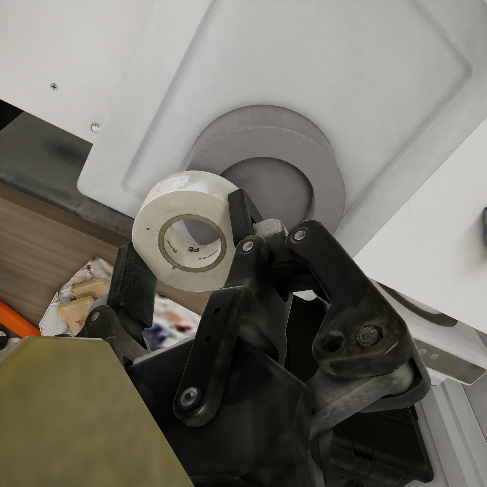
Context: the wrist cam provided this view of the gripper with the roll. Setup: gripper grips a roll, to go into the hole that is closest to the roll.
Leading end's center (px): (198,222)
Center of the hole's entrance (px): (261,206)
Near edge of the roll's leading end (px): (200,170)
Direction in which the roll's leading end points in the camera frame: [0.06, -0.54, 0.84]
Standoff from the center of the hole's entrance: 30.0 mm
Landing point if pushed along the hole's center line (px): (204,192)
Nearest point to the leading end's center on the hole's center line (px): (262,237)
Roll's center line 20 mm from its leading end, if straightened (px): (194,246)
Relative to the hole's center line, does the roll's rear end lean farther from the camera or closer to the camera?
Closer
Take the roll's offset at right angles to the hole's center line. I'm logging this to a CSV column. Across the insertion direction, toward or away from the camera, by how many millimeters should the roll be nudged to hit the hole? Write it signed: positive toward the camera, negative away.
-5.7
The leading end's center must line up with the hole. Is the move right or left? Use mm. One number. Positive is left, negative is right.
-31.7
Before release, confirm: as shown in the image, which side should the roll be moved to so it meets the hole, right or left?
Right
